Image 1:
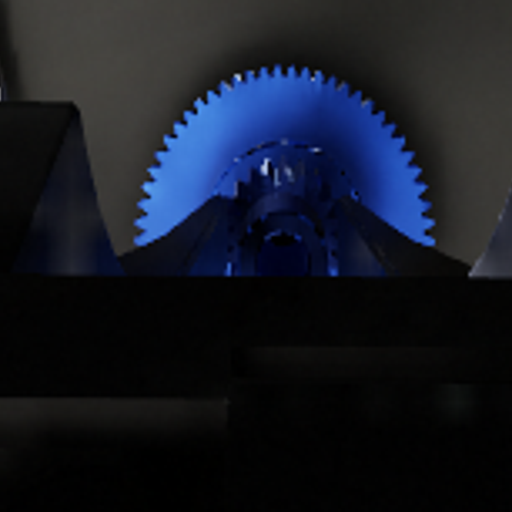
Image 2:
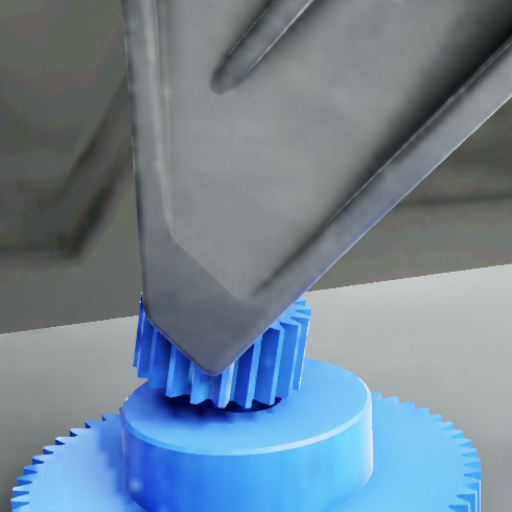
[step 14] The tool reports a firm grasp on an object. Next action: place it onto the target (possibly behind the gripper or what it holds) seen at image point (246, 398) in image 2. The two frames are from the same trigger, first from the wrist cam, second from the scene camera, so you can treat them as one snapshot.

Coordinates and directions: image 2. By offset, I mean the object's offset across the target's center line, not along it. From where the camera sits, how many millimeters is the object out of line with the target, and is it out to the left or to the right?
3.7 mm, to the left
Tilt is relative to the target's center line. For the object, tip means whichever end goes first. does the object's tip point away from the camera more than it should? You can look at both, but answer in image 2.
yes
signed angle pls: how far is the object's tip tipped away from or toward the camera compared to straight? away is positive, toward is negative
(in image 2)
+2°
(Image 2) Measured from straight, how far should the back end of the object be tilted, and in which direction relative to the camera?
2°, away from the camera
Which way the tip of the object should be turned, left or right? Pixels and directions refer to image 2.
It should be turned to the right.
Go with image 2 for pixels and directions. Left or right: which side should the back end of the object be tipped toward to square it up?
Left
